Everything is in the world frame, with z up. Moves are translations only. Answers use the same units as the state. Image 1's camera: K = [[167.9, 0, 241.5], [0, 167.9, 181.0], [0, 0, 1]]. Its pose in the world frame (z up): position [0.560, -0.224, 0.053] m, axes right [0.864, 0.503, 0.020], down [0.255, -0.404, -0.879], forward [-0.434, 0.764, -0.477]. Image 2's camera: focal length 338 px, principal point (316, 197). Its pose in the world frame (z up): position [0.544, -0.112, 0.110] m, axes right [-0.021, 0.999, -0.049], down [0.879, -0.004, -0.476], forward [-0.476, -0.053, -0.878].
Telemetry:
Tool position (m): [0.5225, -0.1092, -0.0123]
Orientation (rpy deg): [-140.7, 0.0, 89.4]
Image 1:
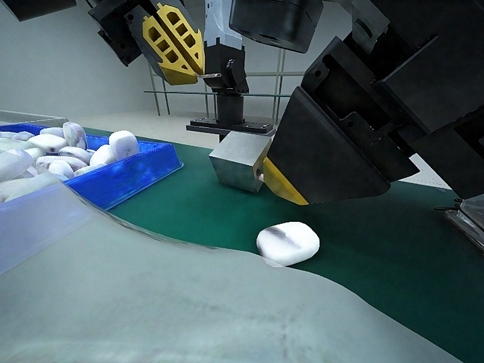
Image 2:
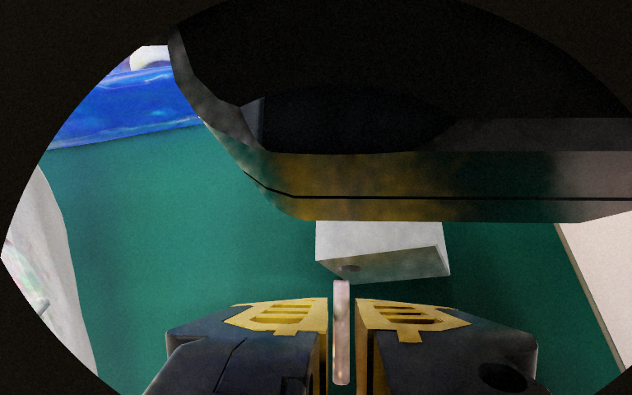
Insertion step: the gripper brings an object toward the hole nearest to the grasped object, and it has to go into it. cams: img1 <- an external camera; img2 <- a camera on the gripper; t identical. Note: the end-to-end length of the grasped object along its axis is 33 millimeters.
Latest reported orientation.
[-140.7, 0.0, 89.4]

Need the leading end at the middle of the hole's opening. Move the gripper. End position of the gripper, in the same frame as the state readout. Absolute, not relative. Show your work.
Now at [0.5225, -0.1092, -0.0123]
Move by [-0.0034, 0.0032, 0.0025]
x: 0.5225 - 0.0034 = 0.5191
y: -0.1092 + 0.0032 = -0.1060
z: -0.0123 + 0.0025 = -0.0098
=> [0.5191, -0.1060, -0.0098]
